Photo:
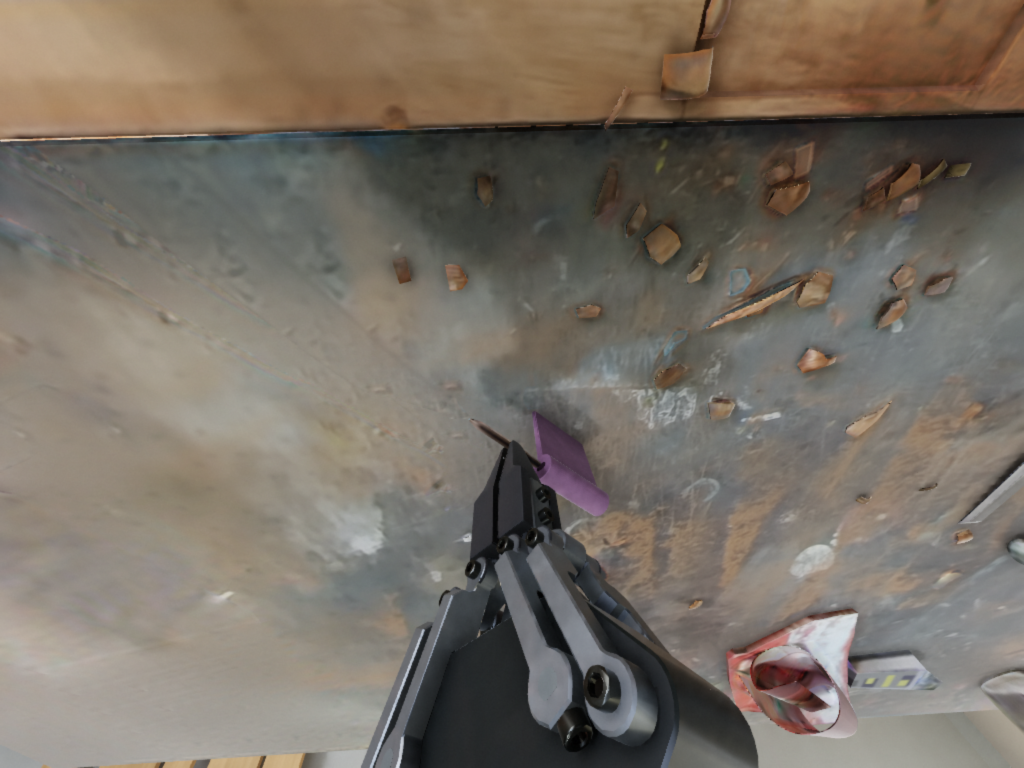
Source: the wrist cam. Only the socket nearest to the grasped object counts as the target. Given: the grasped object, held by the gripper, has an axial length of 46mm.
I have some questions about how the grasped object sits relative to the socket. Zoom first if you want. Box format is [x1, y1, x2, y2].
[490, 400, 590, 500]
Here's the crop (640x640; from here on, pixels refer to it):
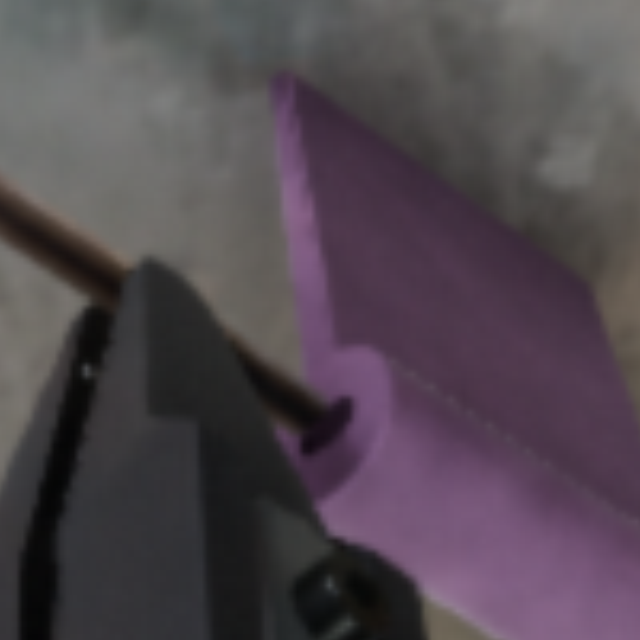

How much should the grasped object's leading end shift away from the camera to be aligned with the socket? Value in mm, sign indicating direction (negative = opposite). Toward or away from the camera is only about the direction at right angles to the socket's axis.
-2.4

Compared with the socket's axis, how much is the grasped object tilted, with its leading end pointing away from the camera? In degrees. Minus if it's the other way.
2

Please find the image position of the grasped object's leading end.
(311, 417)

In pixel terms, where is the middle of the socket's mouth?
(327, 426)

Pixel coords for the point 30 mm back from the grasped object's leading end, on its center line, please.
(32, 232)

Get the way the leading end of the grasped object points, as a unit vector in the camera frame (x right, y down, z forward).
[0.74, 0.56, 0.38]

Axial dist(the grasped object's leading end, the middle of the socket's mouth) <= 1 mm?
Yes

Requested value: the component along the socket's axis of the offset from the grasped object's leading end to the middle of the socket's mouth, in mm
0.2 mm

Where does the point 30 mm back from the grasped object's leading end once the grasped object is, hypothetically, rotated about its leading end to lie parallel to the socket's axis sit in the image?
(24, 234)

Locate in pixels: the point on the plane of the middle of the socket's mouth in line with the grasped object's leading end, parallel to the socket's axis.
(313, 418)
